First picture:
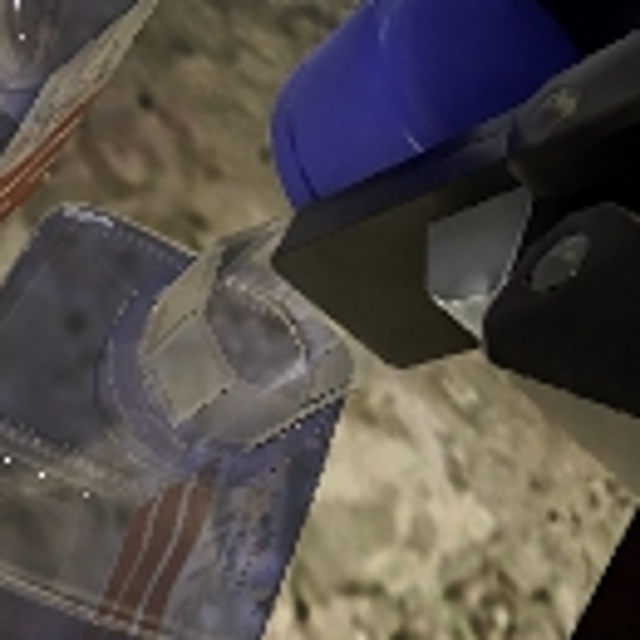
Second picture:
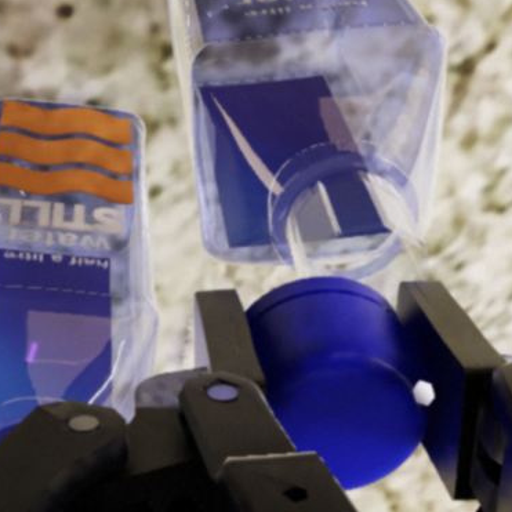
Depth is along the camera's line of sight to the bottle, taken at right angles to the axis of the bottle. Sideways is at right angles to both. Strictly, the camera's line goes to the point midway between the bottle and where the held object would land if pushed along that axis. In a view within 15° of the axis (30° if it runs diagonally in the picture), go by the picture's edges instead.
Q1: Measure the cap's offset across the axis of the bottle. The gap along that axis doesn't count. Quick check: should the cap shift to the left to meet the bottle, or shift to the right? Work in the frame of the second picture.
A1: It should shift to the right.

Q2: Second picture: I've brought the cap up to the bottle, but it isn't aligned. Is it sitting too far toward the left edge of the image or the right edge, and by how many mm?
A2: The left edge, 13.4 mm

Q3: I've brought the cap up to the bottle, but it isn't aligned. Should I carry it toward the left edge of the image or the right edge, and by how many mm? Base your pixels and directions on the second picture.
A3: The right edge, 13.4 mm

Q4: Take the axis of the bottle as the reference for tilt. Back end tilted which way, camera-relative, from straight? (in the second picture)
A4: Toward the camera.

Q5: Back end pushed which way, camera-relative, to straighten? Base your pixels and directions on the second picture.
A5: Away from the camera.

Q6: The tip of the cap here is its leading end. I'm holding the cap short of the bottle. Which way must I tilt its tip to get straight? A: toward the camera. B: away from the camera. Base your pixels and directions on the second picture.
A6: A
